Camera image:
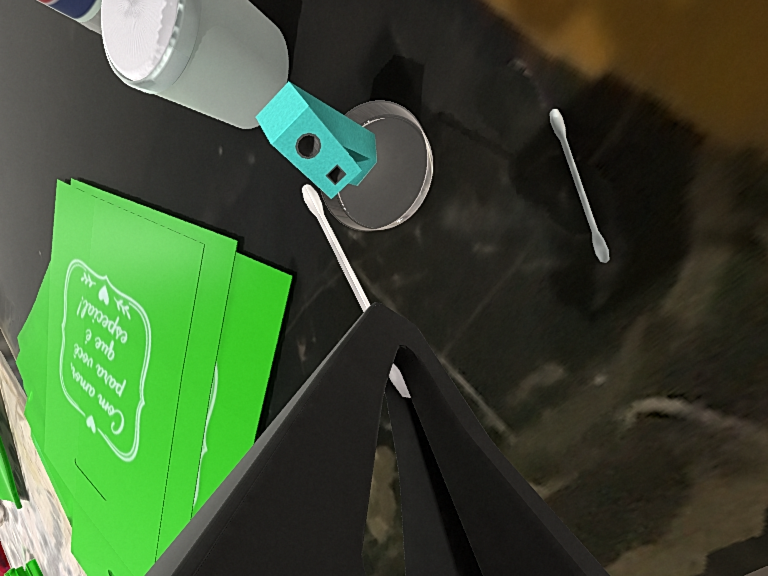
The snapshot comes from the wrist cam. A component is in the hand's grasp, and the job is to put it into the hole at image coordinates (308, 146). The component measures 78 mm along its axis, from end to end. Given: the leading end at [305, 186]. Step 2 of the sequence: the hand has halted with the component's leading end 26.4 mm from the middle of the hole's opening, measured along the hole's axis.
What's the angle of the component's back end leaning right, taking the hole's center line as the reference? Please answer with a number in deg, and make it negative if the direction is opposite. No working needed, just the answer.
-3
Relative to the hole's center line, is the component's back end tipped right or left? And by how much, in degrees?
left, 3°
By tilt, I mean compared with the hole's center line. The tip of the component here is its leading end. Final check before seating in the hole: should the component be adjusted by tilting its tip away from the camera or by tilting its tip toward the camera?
It should be adjusted by tilting its tip 2° away from the camera.
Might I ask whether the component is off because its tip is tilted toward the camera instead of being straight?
Yes
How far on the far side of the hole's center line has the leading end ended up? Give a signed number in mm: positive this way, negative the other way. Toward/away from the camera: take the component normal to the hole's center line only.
-4.3
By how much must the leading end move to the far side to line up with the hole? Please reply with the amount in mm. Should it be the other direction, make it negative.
4.3
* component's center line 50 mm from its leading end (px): [362, 298]
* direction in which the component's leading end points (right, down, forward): [-0.42, -0.76, 0.50]
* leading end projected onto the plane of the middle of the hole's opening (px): [283, 149]
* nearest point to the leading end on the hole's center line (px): [333, 181]
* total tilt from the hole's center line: 4°
